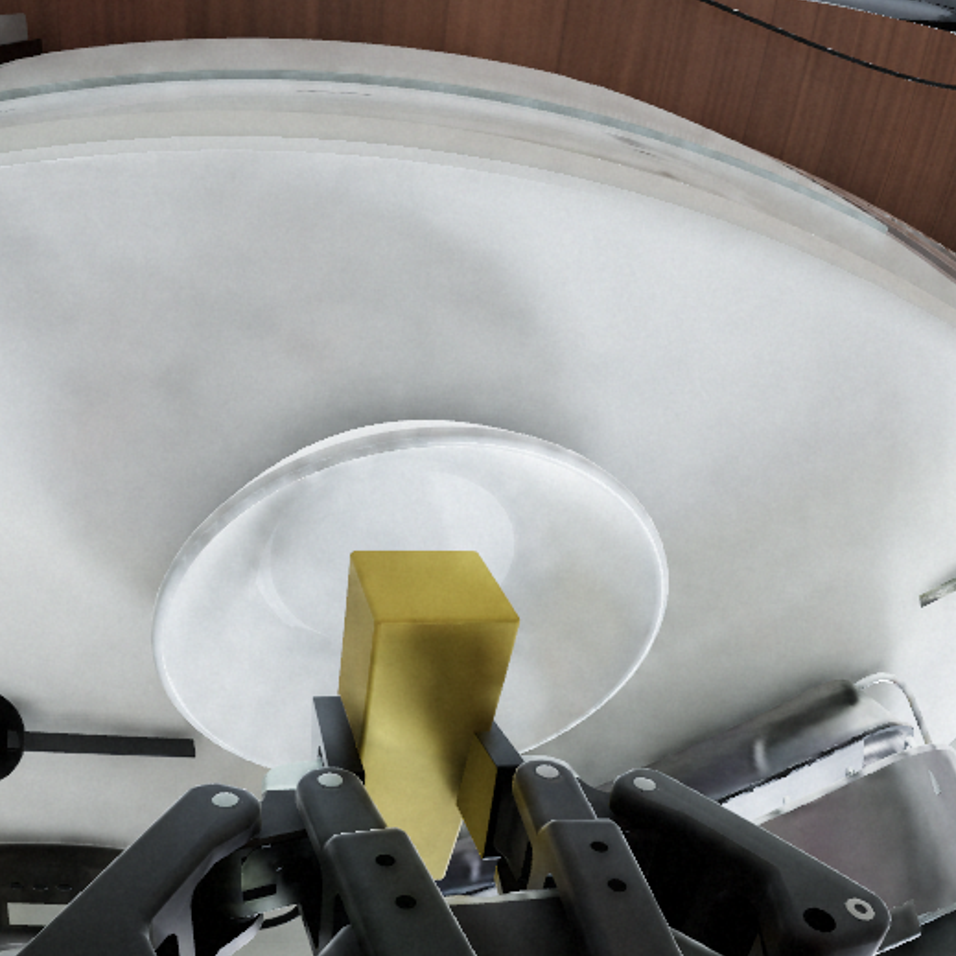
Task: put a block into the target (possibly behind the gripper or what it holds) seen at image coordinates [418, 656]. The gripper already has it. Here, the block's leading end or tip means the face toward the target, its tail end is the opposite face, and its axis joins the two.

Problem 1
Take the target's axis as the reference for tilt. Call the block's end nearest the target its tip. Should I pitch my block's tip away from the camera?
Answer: No.

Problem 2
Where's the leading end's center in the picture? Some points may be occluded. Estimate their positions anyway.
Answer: [393, 697]

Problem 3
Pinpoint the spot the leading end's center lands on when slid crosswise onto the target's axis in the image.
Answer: [425, 692]

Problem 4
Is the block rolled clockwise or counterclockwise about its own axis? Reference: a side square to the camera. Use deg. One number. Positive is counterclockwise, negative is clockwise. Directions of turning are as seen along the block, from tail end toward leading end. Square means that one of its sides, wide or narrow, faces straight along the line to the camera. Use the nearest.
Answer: -18.3

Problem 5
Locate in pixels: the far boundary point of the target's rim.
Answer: [435, 774]

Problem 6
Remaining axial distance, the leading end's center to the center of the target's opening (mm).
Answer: 11 mm

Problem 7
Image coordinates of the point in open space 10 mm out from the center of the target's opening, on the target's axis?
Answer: [424, 688]

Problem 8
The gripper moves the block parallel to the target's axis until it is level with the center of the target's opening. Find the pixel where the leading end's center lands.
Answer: [387, 661]

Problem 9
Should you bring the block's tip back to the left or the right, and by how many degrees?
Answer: The right, 4.0°

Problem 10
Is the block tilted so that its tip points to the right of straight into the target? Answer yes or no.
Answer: no

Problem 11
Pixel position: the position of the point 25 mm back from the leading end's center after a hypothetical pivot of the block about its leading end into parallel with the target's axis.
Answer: [407, 787]
